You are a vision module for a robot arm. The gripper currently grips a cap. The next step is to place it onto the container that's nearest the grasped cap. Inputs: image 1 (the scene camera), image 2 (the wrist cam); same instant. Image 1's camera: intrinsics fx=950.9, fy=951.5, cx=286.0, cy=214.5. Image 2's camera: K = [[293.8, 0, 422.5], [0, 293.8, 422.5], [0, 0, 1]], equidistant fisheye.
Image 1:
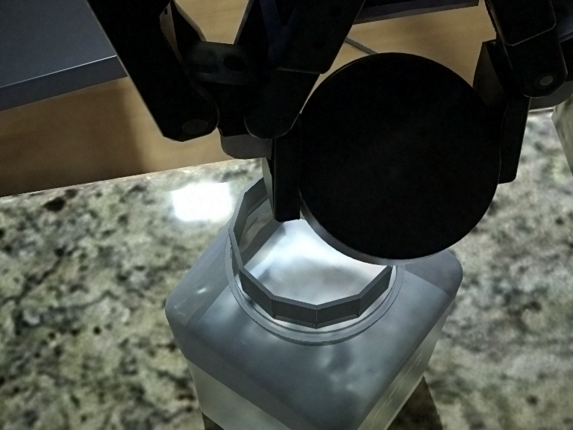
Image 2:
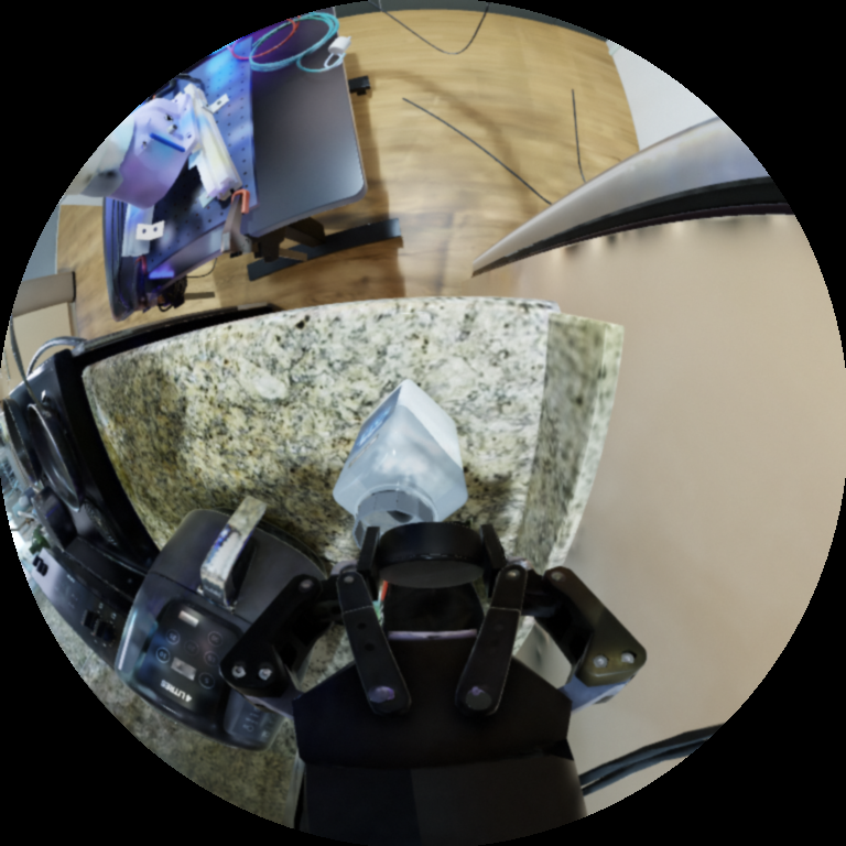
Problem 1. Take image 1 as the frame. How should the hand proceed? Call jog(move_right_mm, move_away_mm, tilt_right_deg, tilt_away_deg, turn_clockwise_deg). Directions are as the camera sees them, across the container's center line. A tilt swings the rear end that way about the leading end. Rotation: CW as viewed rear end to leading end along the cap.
jog(-18.8, -15.2, -6, 19, 0)

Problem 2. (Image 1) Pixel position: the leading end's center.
(387, 167)

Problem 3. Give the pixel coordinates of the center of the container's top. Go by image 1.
(315, 228)

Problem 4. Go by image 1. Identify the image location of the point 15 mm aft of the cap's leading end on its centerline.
(396, 157)

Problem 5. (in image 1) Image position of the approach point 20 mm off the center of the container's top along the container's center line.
(315, 196)

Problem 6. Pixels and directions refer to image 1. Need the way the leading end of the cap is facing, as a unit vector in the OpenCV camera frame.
[-0.05, 0.12, 0.99]

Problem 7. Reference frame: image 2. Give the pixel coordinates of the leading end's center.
(430, 543)

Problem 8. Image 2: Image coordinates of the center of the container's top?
(393, 538)

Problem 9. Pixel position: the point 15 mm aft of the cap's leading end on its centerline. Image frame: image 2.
(431, 569)

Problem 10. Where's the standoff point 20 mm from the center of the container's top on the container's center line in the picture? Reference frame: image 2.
(389, 564)

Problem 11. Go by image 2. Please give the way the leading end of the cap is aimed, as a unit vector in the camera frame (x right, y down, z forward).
[0.00, -0.70, 0.72]

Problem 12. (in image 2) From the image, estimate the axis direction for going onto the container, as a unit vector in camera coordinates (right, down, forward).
[0.02, -0.42, 0.91]

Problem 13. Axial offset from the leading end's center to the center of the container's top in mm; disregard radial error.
12 mm

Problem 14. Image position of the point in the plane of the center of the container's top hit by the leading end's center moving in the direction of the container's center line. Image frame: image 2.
(430, 527)

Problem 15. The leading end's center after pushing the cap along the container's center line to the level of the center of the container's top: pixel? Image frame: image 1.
(384, 187)

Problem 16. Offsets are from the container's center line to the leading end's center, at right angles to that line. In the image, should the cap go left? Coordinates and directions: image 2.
Yes

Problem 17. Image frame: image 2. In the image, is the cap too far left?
No

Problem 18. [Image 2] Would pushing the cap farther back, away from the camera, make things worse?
No
